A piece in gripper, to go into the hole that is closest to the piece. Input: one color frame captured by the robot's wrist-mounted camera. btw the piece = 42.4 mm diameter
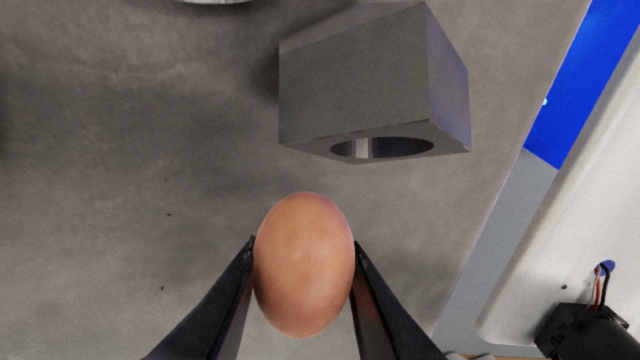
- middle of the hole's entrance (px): (380, 149)
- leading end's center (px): (309, 191)
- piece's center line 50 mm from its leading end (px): (300, 310)
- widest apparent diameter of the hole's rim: 105 px
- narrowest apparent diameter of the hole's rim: 21 px
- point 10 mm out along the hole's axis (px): (381, 172)
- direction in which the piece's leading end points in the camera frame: [0.08, -1.00, -0.06]
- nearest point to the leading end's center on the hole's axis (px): (381, 192)
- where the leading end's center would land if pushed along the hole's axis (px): (309, 147)
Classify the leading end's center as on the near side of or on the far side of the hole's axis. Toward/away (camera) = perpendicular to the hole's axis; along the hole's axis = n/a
near side
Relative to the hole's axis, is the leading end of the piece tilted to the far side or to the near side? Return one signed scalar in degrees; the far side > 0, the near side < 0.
-10
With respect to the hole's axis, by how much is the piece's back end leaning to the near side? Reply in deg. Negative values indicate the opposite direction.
-10
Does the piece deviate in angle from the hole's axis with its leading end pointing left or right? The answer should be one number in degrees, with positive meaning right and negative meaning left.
5
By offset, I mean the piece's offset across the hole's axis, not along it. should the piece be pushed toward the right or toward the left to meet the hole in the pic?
toward the right
